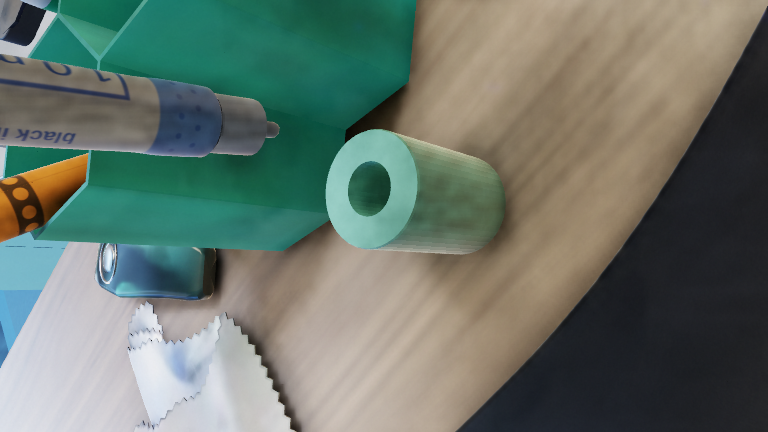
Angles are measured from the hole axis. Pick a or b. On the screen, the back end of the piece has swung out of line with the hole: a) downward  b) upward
a

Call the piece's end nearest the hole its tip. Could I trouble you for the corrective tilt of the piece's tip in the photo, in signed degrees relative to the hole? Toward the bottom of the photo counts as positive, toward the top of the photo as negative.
+6.0°

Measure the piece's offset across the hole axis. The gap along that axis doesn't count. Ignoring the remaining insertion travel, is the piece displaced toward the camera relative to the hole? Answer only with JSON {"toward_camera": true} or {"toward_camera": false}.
{"toward_camera": true}

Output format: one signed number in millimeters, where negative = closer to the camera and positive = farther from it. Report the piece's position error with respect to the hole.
-3.7

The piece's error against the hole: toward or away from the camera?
Toward

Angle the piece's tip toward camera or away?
away

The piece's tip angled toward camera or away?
toward

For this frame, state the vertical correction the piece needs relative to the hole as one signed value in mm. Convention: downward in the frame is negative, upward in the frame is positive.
-8.1 mm
